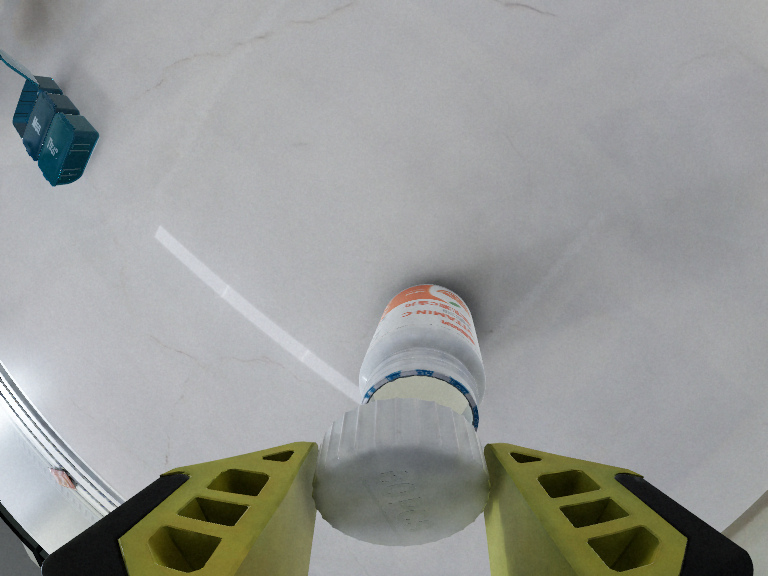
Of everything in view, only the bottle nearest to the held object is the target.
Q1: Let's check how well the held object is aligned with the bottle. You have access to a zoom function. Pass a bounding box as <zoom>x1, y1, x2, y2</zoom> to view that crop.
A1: <zoom>290, 320, 520, 550</zoom>
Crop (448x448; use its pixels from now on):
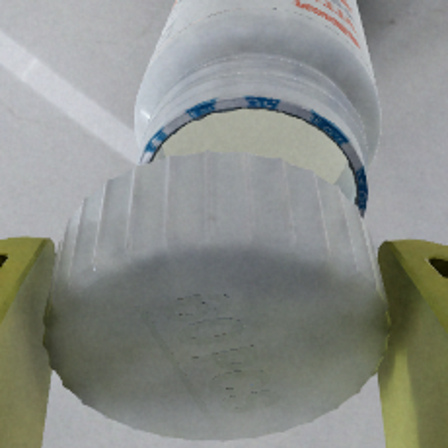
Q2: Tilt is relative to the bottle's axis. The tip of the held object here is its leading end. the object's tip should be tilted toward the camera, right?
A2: no
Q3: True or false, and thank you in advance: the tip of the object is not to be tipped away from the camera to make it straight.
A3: False
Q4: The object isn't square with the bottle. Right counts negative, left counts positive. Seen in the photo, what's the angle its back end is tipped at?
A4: -7°
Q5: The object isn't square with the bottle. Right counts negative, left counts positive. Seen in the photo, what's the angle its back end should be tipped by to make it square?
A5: 7°
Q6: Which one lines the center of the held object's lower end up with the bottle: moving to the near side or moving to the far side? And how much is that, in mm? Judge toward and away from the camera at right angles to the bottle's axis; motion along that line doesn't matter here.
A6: near side, 0.9 mm
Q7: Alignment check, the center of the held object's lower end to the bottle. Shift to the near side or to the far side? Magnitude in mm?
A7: near side, 0.9 mm
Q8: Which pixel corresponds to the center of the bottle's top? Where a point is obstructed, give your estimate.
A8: [250, 200]
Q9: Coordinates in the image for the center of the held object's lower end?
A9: [215, 271]
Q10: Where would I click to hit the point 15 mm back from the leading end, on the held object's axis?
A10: [217, 359]
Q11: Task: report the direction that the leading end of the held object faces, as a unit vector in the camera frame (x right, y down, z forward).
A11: [0.02, -0.35, 0.94]
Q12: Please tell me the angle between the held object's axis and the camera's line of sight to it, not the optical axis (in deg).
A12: 46°
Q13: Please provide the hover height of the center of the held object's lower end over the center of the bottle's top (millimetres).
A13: 16.0 mm
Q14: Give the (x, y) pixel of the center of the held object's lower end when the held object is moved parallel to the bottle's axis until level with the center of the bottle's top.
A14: [226, 202]
